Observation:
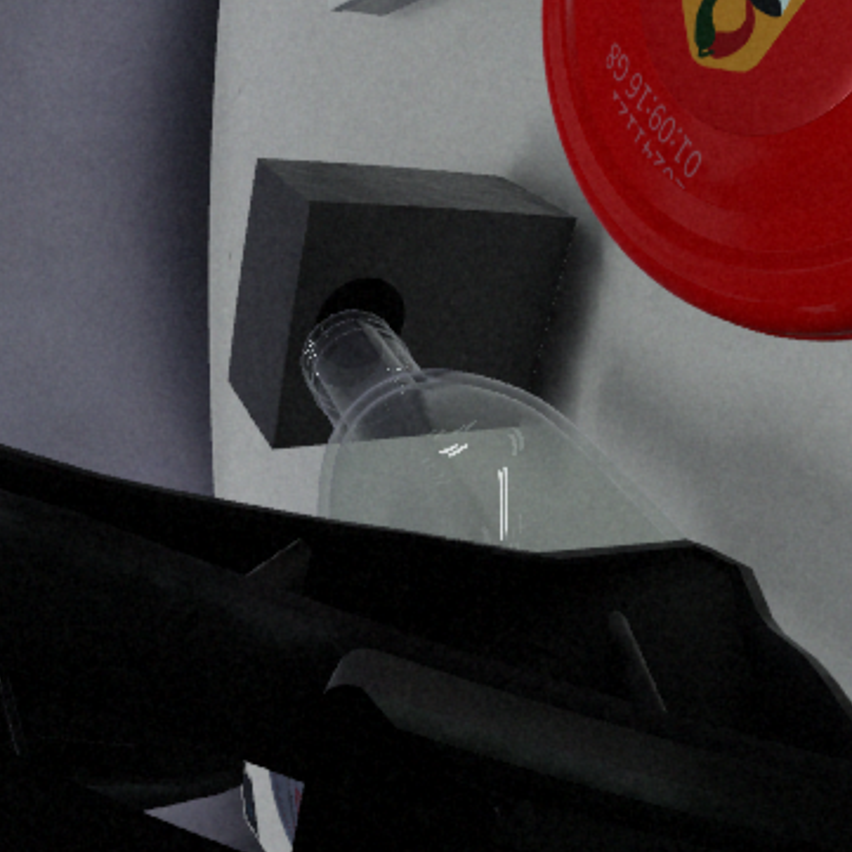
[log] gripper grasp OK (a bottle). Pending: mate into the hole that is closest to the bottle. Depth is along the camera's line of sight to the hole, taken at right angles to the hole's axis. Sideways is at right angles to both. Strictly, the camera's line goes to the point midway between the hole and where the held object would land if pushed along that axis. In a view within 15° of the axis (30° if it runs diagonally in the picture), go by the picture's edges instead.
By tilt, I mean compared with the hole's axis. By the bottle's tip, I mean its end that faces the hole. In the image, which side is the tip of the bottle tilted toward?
Right
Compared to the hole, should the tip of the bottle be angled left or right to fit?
Left.
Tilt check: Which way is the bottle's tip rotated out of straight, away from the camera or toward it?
The tip is rotated 6.1° away from the camera.
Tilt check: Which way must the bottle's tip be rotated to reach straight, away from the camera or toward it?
The tip must be rotated 6.1° toward the camera.
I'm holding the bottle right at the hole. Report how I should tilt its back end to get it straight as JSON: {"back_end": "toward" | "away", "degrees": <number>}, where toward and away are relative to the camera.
{"back_end": "away", "degrees": 6.1}
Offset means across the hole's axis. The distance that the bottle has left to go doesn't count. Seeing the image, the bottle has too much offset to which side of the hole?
The left
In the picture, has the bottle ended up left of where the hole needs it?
Yes
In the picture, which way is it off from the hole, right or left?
left
